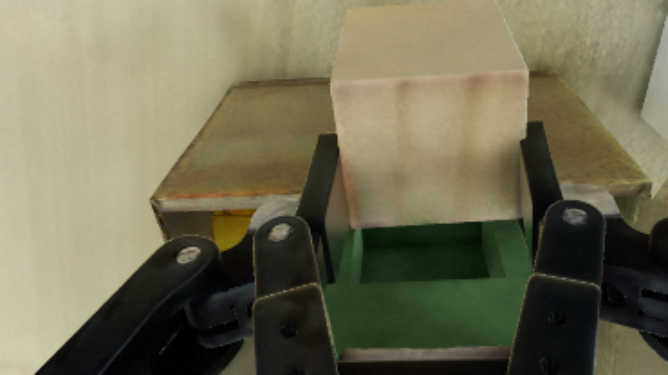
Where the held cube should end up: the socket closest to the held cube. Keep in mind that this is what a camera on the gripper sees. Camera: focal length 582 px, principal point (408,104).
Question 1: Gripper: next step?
Swing the held cube's back end 8 degrees to the far side, pivoting on its leading end. Move the held cube 3.1 mm left and 11.7 mm to the far side. Then guide it straight in.
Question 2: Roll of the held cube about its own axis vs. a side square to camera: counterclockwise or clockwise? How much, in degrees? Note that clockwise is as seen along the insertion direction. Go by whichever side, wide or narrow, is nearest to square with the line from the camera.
counterclockwise, 1 degree
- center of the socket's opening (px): (423,233)
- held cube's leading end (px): (431,170)
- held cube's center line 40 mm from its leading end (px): (425,54)
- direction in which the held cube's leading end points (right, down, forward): [0.06, 0.87, 0.49]
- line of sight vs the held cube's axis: 54 degrees
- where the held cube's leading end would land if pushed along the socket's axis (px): (433,252)
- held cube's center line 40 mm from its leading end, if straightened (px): (428,47)
